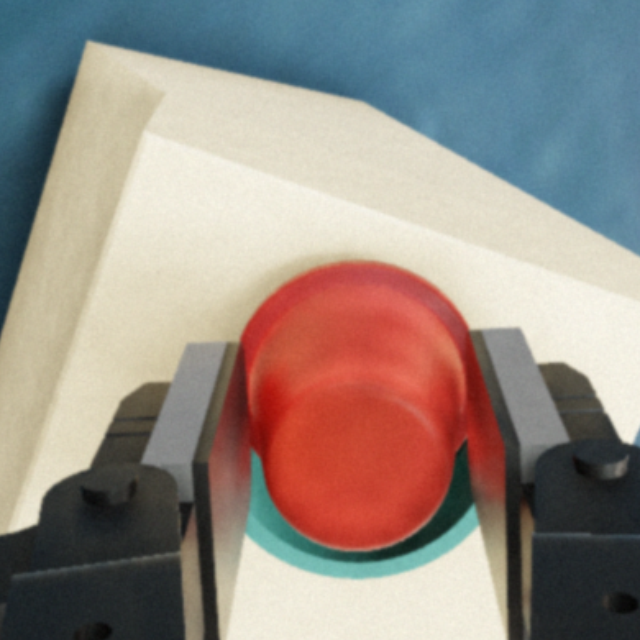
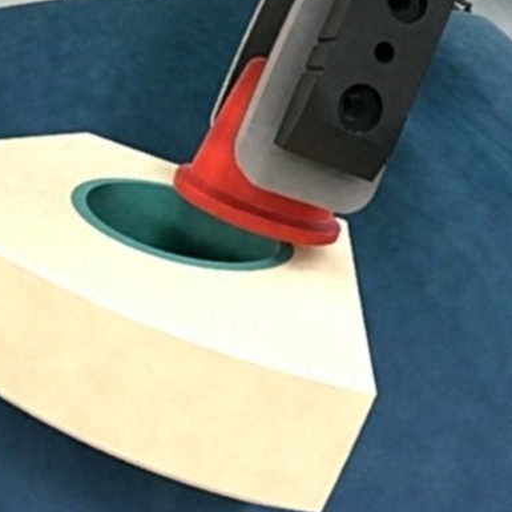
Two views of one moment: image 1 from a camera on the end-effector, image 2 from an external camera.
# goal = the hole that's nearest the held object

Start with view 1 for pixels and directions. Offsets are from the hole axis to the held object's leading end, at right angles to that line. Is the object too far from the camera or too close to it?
Too close to the camera, by 13.1 mm.
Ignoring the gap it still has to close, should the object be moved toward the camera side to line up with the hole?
No
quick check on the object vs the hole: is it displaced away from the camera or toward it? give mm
toward the camera, 13.1 mm
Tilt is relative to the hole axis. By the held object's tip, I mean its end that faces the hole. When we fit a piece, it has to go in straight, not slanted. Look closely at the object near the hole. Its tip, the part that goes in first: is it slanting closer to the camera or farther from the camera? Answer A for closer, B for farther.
B
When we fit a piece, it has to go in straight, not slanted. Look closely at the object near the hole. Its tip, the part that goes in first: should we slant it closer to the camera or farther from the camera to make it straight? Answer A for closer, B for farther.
A
